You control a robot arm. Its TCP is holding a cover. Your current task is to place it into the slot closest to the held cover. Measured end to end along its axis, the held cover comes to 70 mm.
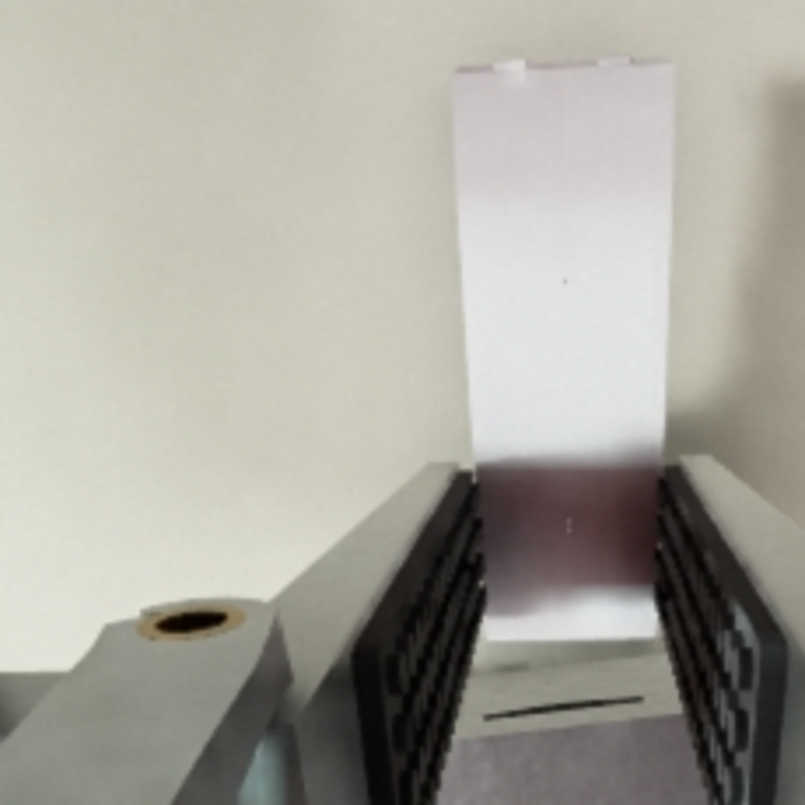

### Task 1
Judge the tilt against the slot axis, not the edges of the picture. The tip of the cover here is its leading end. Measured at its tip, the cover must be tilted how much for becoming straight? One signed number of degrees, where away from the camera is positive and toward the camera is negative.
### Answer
-8°
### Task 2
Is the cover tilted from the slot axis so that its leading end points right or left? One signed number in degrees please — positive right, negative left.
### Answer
-6
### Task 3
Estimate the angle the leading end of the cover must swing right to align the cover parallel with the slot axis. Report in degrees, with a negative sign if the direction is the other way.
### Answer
+6
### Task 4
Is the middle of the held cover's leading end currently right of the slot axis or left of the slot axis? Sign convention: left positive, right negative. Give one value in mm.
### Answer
-2.8
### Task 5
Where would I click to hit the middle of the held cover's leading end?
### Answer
[570, 636]
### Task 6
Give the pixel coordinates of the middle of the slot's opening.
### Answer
[561, 707]
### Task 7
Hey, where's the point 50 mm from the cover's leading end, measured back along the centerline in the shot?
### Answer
[565, 256]
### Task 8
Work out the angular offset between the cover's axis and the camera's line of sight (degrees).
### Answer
69°
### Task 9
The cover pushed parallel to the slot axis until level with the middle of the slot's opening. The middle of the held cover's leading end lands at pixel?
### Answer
[580, 717]
